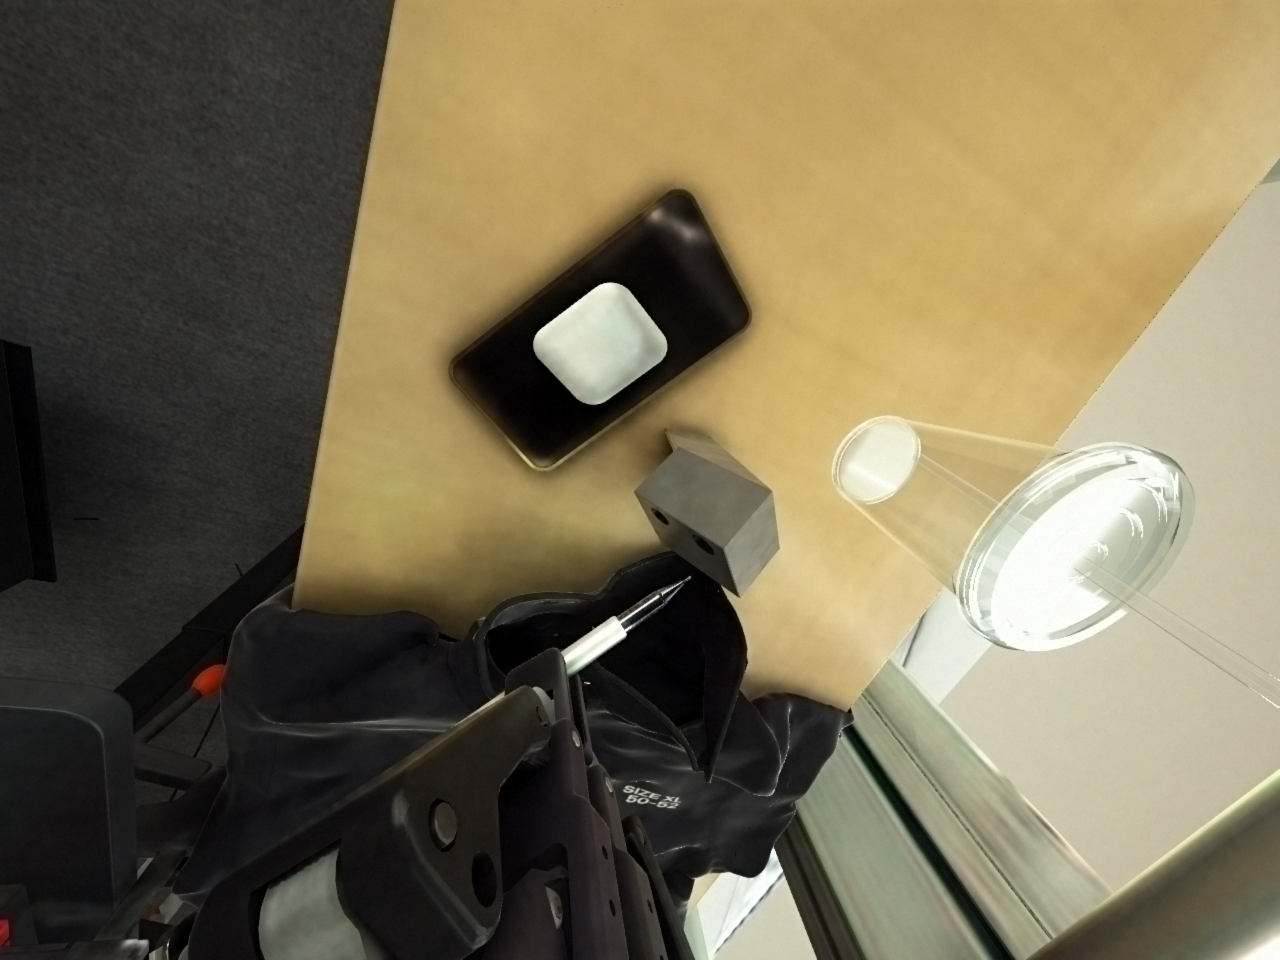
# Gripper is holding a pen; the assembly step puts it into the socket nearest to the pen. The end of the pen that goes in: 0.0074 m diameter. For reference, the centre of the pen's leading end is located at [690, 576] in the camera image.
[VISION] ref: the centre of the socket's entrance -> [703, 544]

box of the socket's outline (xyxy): [693, 535, 713, 553]
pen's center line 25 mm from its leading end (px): [640, 612]
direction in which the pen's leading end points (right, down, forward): [0.83, -0.51, 0.23]
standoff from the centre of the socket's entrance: 15.6 mm
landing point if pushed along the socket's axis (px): [713, 549]
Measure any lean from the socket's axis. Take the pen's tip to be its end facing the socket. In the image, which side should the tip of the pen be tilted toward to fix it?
Left
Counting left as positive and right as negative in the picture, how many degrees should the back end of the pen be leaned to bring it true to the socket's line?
-13°
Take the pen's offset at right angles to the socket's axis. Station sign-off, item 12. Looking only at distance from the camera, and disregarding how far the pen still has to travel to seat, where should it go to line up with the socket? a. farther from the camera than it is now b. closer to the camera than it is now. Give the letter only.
a
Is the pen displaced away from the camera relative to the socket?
No
